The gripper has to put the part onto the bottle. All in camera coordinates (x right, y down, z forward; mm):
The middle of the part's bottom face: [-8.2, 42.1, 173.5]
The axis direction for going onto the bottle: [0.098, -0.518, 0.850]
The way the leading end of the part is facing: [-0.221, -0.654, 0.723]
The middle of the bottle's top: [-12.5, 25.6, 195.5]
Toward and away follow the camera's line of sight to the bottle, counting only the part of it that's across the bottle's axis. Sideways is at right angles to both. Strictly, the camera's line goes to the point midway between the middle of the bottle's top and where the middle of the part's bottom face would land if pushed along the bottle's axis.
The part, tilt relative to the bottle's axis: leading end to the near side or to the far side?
near side
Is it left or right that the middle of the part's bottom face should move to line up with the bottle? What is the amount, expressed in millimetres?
left, 7 mm
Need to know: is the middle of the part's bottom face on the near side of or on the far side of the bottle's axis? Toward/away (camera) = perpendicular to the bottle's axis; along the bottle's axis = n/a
far side
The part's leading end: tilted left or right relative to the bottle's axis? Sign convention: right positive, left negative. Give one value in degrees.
-20
